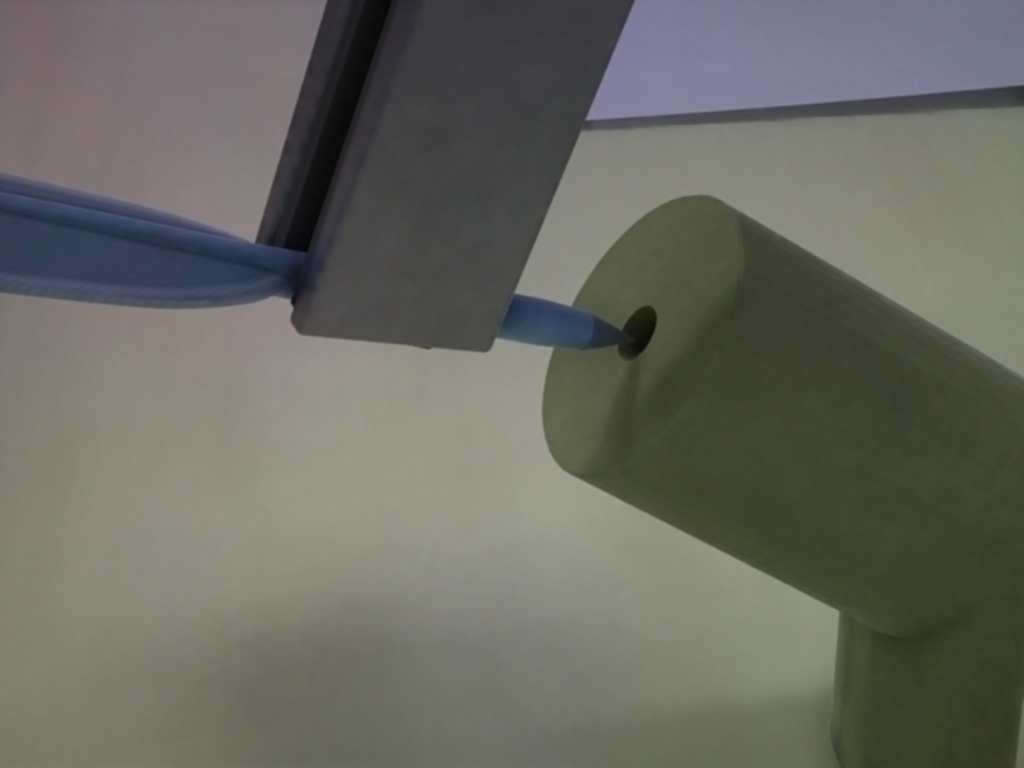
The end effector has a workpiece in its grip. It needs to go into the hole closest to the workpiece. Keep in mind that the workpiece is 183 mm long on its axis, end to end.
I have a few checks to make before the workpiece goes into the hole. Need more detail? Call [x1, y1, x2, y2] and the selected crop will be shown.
[480, 220, 740, 480]
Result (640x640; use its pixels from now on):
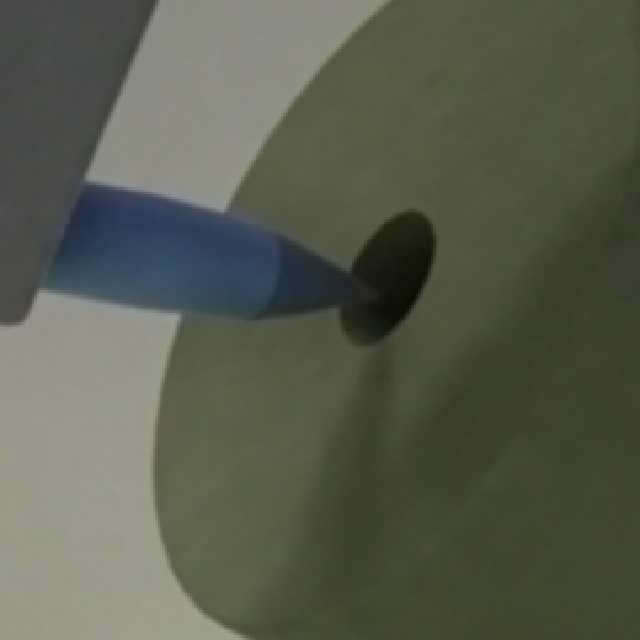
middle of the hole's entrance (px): [387, 278]
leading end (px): [376, 295]
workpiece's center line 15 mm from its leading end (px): [171, 257]
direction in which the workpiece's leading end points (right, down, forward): [0.82, 0.14, 0.56]
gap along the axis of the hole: 1.4 mm
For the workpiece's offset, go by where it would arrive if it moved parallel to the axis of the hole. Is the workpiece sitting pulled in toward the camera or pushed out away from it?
Pulled in toward the camera, 2.3 mm.
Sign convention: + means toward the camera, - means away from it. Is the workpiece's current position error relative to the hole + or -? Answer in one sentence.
The error is +.
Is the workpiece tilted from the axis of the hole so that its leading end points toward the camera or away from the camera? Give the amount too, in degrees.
away, 9°
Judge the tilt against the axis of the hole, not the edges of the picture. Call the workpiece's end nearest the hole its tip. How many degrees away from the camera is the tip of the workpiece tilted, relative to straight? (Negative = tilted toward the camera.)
9°
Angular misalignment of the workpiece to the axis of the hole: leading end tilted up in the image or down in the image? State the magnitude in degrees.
up, 15°
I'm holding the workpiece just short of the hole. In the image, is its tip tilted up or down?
Up
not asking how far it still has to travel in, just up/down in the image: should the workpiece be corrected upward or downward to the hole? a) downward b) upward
b
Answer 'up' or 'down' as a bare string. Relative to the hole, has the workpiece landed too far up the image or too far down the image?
down
